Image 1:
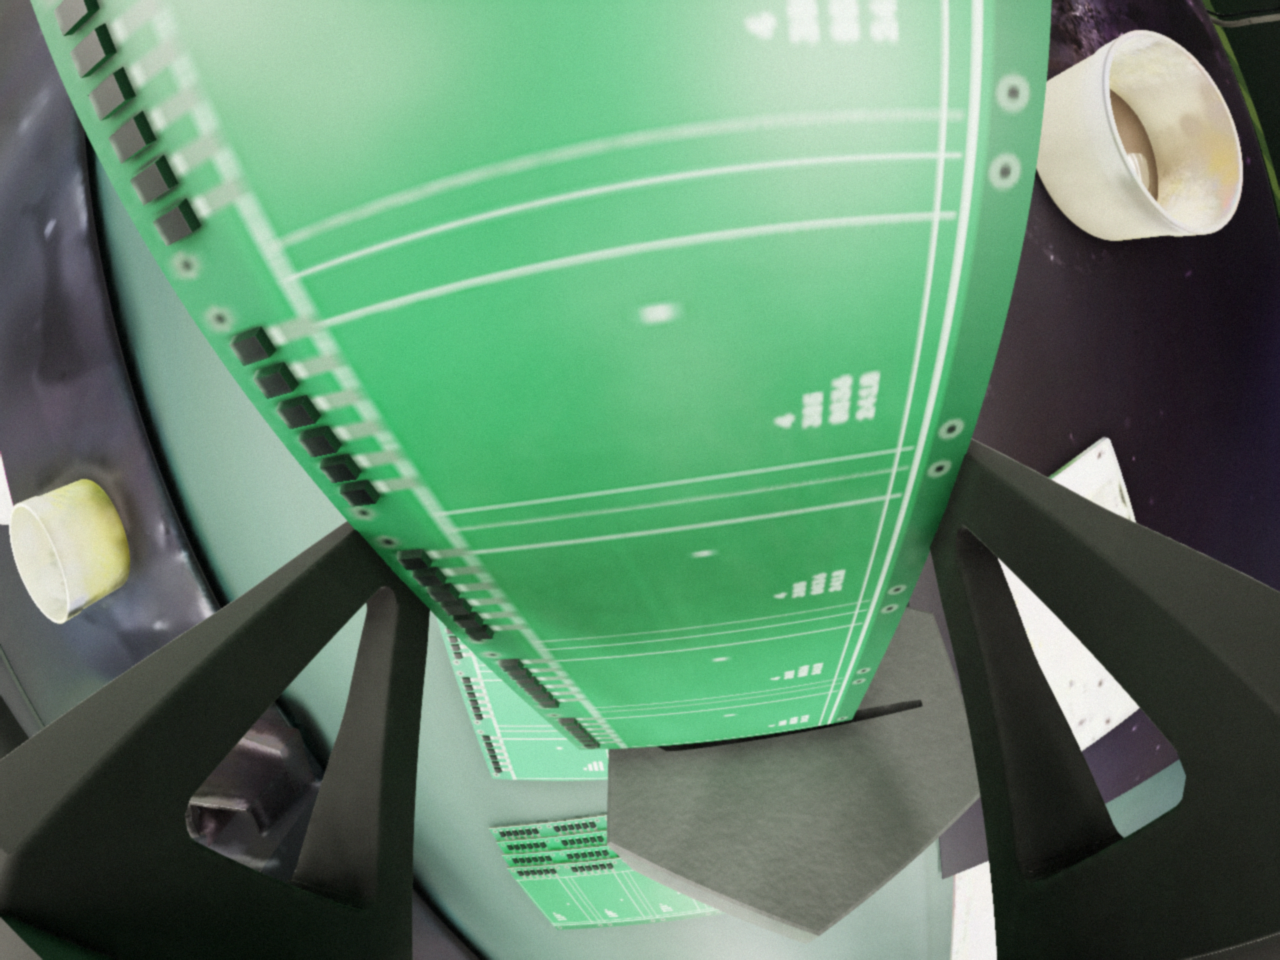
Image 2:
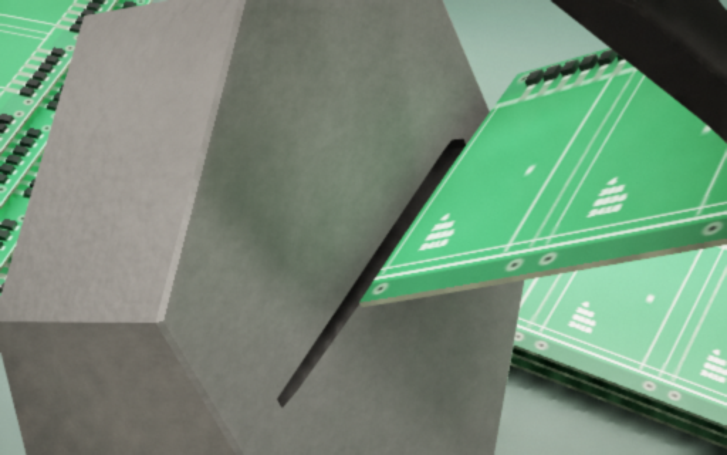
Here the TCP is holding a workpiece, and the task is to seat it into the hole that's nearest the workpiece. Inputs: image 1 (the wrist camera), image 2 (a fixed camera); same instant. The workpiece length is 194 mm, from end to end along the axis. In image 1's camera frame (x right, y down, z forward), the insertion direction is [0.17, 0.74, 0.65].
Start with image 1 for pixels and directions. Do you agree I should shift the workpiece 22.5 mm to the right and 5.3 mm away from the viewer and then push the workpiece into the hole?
Not yet. Swing the workpiece's back end 9° away from the viewer, pivoting on its leading end. Then make that move, and push it straight in.
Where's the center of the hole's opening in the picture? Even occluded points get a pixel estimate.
(790, 725)
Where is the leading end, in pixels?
(714, 738)
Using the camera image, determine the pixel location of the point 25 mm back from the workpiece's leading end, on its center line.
(708, 714)
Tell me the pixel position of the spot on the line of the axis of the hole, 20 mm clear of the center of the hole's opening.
(793, 696)
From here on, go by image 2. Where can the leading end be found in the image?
(446, 179)
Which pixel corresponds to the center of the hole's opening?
(381, 261)
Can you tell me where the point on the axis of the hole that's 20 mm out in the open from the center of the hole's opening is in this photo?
(464, 259)
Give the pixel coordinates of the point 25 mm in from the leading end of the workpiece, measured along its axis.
(544, 156)
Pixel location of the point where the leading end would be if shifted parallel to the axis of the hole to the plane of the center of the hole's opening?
(423, 181)
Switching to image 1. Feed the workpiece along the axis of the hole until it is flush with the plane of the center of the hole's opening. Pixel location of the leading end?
(715, 745)
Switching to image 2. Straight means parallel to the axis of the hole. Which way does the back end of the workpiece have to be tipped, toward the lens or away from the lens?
Away from the lens
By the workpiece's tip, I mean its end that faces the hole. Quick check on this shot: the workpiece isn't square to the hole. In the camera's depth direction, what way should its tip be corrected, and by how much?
Toward the camera, 5°
